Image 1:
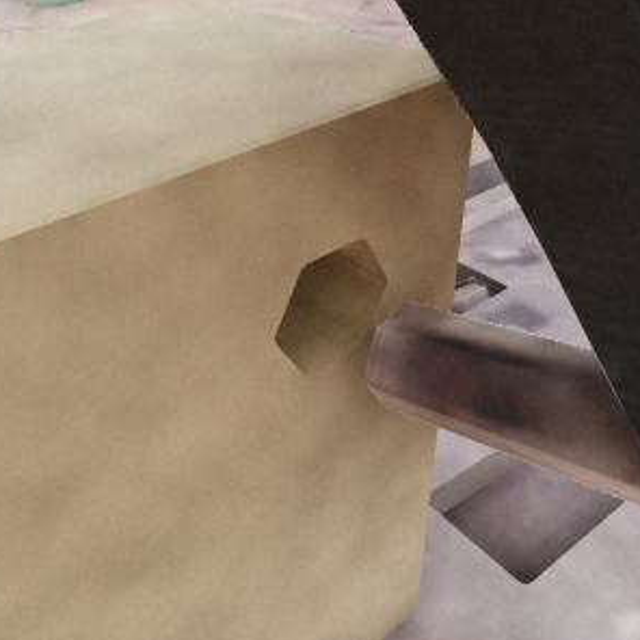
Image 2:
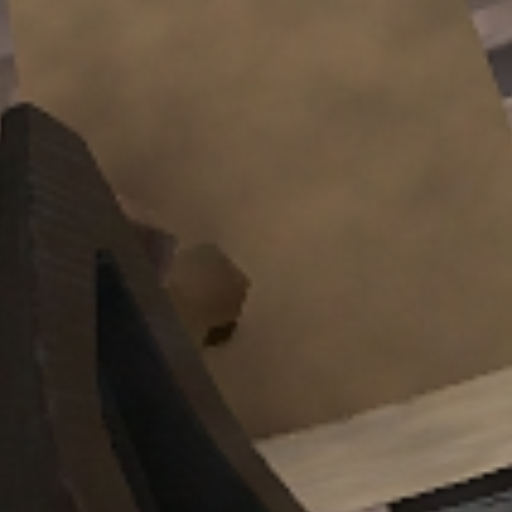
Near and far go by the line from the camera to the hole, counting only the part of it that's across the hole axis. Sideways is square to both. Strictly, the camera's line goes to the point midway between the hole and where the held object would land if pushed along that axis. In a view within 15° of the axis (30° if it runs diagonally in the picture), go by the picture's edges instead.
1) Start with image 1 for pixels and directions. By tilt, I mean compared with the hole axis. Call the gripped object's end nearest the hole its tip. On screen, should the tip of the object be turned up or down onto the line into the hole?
up

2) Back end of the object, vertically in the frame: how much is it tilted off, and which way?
15°, up

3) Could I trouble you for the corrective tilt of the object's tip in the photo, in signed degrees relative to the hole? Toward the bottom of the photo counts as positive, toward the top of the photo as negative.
-15°

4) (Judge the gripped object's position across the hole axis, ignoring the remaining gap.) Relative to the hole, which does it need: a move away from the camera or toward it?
toward

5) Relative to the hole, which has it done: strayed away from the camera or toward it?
away

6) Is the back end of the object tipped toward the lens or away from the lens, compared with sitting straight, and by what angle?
Away from the lens, 4°

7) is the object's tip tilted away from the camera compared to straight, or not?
no

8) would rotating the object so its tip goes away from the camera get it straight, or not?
yes
